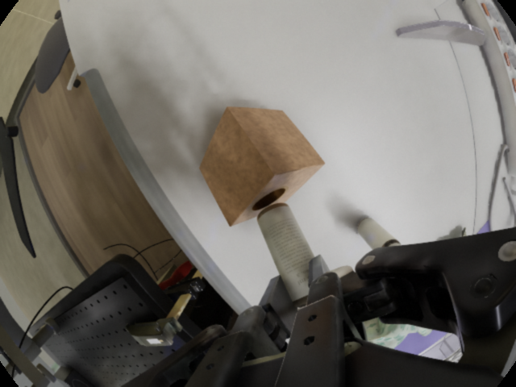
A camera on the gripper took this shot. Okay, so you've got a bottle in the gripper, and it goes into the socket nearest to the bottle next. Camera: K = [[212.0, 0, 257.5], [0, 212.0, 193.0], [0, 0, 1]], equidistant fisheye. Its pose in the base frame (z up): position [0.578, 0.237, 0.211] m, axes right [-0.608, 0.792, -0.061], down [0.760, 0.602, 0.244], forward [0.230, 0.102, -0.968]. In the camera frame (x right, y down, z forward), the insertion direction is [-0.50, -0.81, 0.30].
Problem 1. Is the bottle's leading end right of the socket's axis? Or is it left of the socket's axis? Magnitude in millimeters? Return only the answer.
left, 2.4 mm

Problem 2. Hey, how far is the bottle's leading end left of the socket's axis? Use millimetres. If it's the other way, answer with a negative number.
2.4

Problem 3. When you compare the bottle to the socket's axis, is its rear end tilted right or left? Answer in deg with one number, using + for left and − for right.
6

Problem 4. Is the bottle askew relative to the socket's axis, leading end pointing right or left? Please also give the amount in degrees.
right, 6°

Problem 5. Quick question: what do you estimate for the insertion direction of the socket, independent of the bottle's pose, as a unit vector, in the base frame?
[-0.24, -0.86, -0.45]

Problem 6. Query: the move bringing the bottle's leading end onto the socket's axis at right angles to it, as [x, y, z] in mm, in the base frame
[-2.0, 1.1, -1.1]

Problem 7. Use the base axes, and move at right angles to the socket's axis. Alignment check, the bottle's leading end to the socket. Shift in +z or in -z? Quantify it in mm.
Hard to tell from this view: probably between 9.0 mm -z and 2.0 mm +z. A closer look or another angle would help.

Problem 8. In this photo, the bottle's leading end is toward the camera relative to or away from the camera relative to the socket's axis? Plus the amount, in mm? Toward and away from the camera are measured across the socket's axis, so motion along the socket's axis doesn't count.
Can't tell exactly from this view: probably between 4.0 mm toward and 8.0 mm away. A closer look or another angle would help.

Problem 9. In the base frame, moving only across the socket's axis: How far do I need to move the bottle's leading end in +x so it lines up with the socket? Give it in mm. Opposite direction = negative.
-2.0

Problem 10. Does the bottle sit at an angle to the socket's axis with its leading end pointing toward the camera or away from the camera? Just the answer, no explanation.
away

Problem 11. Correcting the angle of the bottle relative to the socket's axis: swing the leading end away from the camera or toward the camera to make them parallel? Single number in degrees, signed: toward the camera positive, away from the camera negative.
14

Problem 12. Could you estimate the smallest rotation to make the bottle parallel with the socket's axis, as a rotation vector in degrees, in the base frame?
[-15, 2, 3]
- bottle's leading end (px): [272, 211]
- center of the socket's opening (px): [268, 199]
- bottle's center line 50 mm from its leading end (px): [303, 280]
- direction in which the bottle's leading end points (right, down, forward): [-0.35, -0.78, 0.51]
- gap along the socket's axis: 8.5 mm
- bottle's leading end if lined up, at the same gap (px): [275, 210]
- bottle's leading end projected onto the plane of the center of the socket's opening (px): [265, 201]
